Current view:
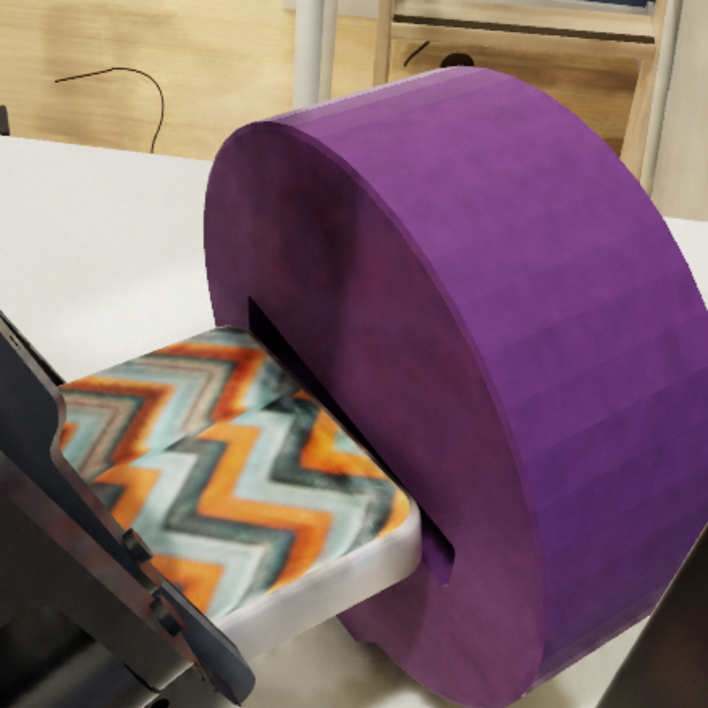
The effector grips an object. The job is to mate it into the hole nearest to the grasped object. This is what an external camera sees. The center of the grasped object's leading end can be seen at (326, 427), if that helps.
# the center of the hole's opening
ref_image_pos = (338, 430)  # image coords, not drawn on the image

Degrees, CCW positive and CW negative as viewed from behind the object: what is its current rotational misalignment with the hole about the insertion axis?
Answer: 11°
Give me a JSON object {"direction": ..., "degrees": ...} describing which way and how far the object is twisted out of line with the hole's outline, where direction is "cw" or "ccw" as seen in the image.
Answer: {"direction": "ccw", "degrees": 11}
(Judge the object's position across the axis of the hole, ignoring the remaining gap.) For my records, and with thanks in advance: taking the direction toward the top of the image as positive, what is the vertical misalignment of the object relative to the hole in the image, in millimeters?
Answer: +2 mm
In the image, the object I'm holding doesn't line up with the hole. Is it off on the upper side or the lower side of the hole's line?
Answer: upper
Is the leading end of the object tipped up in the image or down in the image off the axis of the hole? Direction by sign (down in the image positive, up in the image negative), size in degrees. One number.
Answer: 0
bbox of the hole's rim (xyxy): [247, 292, 456, 592]
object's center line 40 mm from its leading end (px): (152, 503)
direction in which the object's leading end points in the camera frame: [0.85, -0.37, 0.38]
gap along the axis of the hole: 0.003 m
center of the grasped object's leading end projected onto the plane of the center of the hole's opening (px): (336, 422)
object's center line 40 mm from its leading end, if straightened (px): (153, 504)
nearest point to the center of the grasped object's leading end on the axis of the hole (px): (329, 434)
